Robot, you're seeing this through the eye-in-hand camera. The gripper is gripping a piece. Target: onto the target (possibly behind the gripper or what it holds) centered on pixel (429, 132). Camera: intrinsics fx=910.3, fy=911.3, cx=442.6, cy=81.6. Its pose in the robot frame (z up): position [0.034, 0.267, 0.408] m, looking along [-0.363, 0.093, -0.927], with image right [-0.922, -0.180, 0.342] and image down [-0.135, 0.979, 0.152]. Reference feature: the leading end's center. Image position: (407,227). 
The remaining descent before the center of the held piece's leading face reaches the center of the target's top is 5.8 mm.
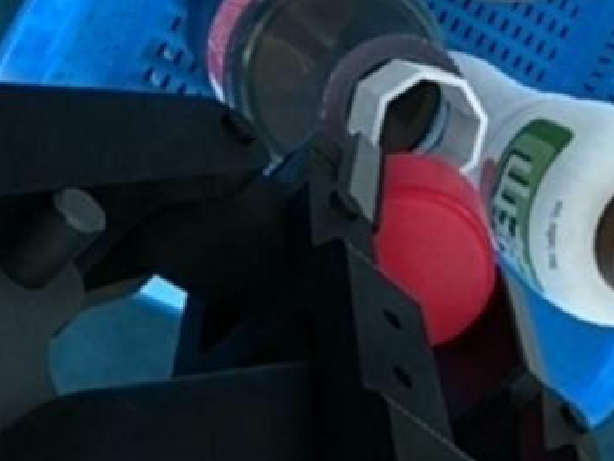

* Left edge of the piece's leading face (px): (328,227)
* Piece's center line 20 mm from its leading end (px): (409,272)
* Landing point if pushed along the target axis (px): (398,218)

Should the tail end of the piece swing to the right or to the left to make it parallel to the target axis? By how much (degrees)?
Right, 17°

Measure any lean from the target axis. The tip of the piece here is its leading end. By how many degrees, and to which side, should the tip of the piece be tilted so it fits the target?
17° to the left

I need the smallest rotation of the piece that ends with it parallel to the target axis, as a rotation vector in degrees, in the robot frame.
[7, -16, 0]

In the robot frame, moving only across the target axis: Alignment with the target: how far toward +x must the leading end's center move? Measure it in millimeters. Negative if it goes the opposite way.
-3.2

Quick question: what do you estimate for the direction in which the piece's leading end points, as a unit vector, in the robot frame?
[-0.27, -0.12, -0.95]

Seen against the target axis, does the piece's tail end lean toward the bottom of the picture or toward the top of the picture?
Down

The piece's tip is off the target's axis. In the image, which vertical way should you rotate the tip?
Down

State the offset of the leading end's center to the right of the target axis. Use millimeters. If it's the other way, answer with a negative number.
-6.6

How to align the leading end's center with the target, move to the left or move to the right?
Right

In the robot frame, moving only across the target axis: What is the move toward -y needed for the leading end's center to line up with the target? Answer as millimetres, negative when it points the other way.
+18.0

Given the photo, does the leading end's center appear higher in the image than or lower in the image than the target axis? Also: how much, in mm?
Lower, 17.0 mm

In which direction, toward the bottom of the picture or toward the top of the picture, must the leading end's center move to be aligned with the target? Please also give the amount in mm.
Up, 17.0 mm
